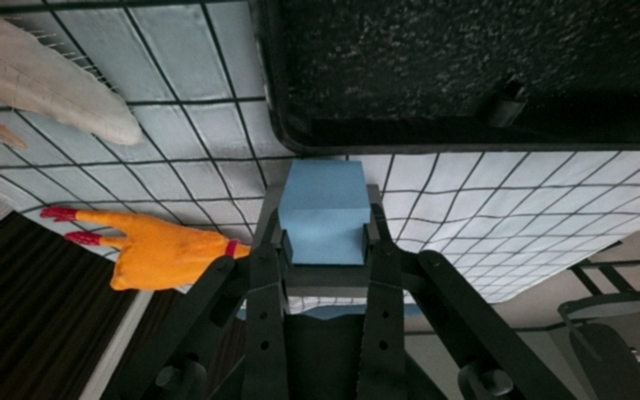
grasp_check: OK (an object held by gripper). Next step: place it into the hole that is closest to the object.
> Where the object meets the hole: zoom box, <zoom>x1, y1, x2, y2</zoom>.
<zoom>260, 130, 440, 310</zoom>
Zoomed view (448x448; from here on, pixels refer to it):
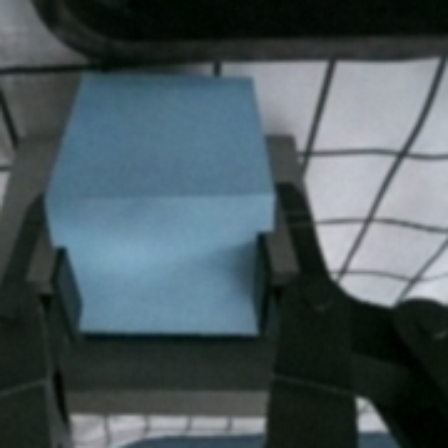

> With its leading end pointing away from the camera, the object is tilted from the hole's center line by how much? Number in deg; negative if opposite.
-8.0

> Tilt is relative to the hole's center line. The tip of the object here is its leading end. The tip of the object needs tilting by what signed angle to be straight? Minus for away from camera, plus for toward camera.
-8.0°

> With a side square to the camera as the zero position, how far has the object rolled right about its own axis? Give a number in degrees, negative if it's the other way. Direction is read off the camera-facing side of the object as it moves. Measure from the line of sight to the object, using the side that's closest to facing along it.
-3.6

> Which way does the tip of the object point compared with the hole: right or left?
Right

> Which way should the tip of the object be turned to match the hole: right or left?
Left
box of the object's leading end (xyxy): [68, 197, 266, 335]

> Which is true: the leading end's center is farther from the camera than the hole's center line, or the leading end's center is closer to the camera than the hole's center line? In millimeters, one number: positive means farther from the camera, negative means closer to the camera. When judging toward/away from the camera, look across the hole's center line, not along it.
-2.7

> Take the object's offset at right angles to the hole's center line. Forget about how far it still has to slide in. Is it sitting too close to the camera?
Yes
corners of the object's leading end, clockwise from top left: (95, 198), (247, 197), (266, 335), (68, 332)
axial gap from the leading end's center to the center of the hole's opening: 6.0 mm
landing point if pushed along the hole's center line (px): (168, 267)
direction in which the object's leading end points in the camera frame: [0.06, 0.76, 0.65]
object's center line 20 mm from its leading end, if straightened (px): (169, 216)
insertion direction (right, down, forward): [0.02, 0.66, 0.75]
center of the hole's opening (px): (169, 260)
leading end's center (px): (168, 257)
